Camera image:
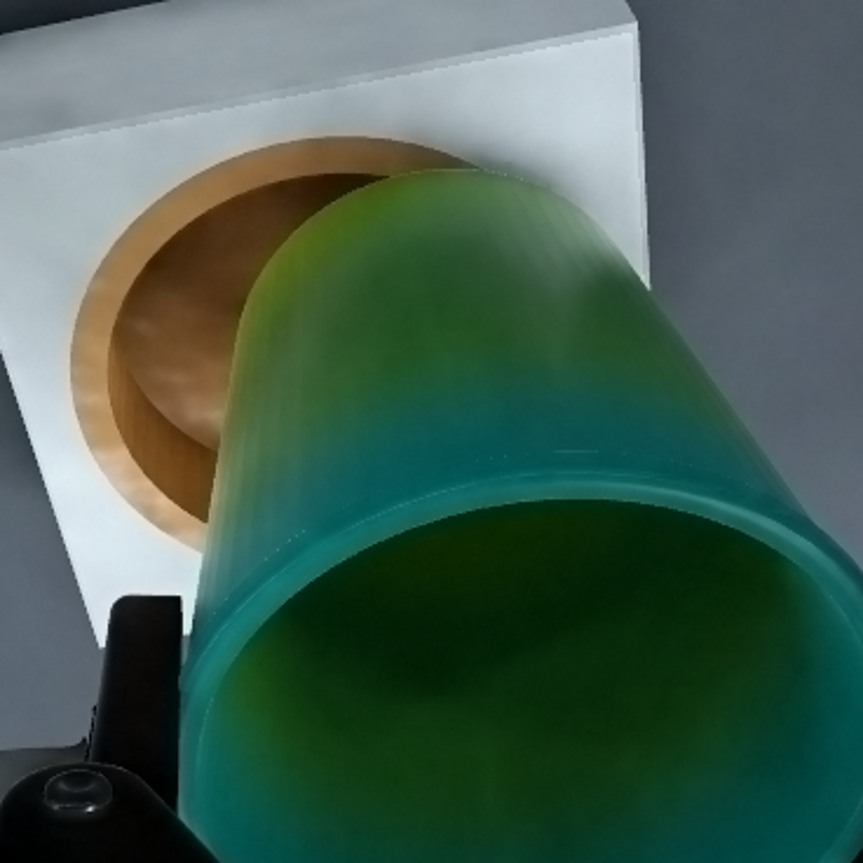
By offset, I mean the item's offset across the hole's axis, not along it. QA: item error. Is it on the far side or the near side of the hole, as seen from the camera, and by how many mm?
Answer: Near side, 3 mm
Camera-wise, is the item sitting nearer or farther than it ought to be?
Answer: nearer
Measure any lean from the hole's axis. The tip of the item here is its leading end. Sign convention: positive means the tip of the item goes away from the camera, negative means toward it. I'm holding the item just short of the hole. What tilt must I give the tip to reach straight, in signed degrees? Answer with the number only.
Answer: -2.8
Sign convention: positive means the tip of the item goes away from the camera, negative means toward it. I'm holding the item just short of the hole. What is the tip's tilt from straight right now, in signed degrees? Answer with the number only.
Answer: 2.8
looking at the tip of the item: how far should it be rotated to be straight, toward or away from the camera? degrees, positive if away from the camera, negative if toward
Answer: -2.8°
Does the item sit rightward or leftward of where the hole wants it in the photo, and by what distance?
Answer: Rightward, 14 mm
